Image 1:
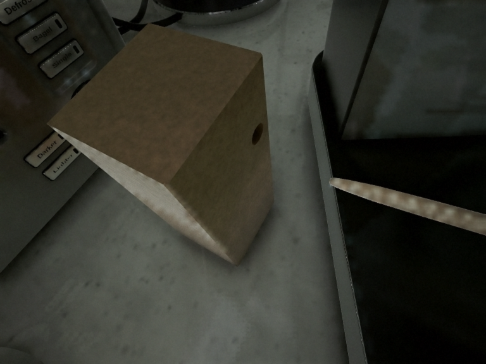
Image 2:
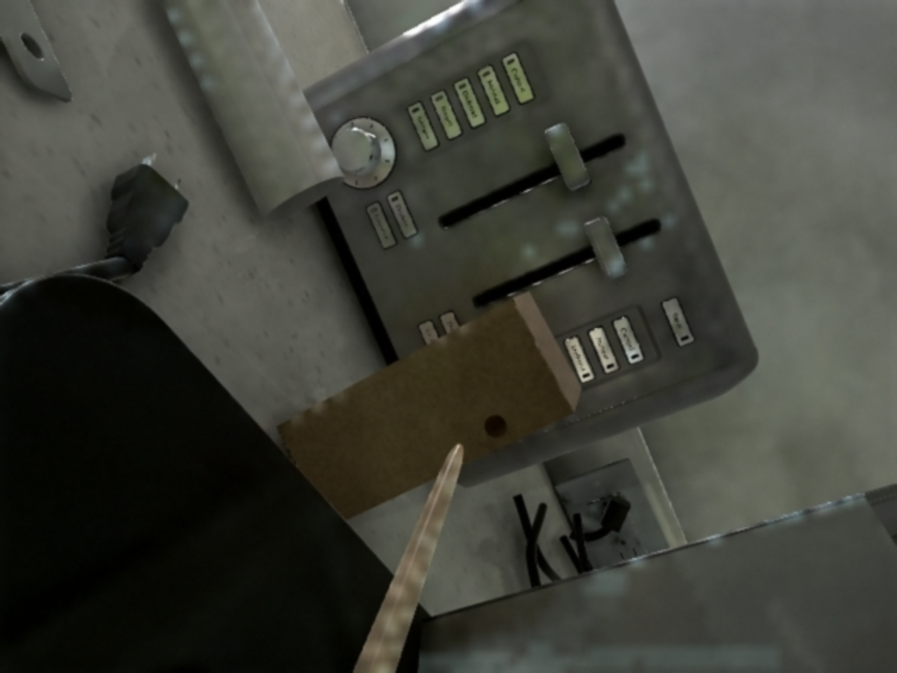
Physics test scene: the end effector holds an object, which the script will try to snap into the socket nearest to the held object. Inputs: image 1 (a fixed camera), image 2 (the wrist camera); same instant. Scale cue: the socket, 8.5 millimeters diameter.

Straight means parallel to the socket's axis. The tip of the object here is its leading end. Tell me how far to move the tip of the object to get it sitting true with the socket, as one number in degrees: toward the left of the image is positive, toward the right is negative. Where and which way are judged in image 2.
-7°

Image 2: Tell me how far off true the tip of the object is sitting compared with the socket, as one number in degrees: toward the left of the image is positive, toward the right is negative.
7°

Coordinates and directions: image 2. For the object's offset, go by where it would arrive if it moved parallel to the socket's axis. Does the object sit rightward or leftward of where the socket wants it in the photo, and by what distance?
Leftward, 6.6 mm

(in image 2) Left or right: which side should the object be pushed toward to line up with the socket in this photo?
right

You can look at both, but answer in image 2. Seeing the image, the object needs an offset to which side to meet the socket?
The right
